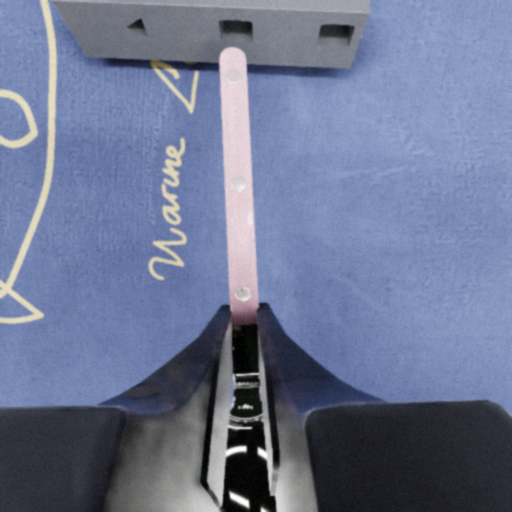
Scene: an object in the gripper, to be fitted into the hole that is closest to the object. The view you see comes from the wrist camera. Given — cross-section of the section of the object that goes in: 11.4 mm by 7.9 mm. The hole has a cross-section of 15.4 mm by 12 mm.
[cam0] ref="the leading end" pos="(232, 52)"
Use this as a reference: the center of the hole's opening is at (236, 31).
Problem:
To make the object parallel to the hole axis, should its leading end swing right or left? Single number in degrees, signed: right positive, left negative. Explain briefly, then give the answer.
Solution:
Leading end at (232, 52)
50 mm back along its center line: (237, 165)
If it were straight, that would be at (222, 157)
The difference has a component of 15.5 px right
At about 2.43 px/mm, that's 15.5 / 2.43 = 6.4 mm
Its tail end leans asin(6.4 / 50) = 7° that way, so its leading end points left
Final answer: 7

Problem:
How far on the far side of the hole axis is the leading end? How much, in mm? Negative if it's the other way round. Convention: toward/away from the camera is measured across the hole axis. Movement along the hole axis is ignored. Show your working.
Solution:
Leading end at (232, 52), hole at (236, 31)
Gap along the axis ≈ 19.4 mm
Pushed straight in, it lands at (235, 15)
Its miss has a component of 16.0 px towards the camera
Scale that way ≈ 1.92 px/mm
Offset = 16.0 / 1.92 = 8.3 mm
Final answer: -8.3

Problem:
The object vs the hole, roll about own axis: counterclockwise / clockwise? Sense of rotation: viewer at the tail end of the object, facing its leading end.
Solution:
clockwise

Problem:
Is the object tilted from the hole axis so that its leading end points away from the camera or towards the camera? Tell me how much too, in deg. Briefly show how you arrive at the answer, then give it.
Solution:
Leading end at (232, 52)
50 mm back along its center line: (237, 165)
If it were straight, that would be at (222, 157)
The difference has a component of 8.0 px away from the camera
At about 1.16 px/mm, that's 8.0 / 1.16 = 6.9 mm
Its tail end leans asin(6.9 / 50) = 8° that way, so its leading end points towards the camera
Final answer: 8 degrees towards
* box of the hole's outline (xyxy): [218, 19, 252, 43]
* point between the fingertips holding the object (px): (244, 298)
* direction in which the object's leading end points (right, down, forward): [-0.05, -1.00, 0.06]
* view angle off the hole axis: 44 degrees
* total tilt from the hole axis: 11 degrees
